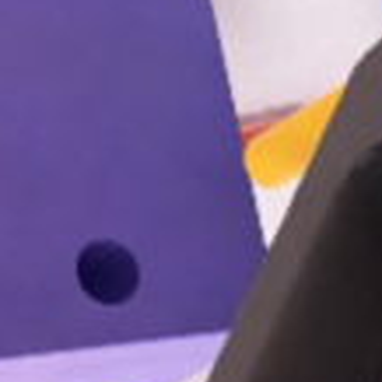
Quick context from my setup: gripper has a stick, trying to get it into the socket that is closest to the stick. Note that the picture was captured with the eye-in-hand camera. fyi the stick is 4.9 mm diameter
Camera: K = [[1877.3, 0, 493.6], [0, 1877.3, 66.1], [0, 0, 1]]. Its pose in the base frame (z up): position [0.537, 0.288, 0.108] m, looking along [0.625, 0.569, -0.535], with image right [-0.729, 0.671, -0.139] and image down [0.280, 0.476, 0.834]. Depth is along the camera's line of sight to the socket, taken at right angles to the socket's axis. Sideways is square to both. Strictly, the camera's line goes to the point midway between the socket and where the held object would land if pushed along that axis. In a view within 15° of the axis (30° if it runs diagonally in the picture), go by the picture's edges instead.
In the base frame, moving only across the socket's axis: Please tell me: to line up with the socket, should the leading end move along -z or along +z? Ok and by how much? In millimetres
+z, 6.1 mm
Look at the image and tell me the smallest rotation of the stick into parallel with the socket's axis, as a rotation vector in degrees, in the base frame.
[1, -4, 0]
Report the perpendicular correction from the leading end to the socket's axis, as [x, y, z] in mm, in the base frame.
[0.9, -4.4, 6.1]
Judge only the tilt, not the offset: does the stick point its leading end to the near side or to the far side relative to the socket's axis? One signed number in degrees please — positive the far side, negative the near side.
3
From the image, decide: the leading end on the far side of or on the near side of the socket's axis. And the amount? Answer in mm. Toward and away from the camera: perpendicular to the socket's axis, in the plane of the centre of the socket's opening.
far side, 7.5 mm
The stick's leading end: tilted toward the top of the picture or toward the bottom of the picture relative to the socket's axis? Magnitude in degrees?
up, 2°
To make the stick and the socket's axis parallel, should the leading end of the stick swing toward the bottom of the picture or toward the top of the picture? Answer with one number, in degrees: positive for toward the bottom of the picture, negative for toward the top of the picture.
2
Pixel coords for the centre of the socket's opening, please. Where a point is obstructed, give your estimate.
(108, 272)
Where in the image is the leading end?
(267, 163)
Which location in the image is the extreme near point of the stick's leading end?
(246, 177)
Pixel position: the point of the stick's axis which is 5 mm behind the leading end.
(296, 146)
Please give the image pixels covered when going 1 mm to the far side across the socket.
10.0
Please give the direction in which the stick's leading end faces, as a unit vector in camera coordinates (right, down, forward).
[-0.57, 0.31, 0.76]
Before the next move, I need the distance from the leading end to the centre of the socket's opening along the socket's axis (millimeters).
18.6 mm
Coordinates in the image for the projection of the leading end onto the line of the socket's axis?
(205, 205)
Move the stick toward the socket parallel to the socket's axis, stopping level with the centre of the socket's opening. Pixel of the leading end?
(168, 230)
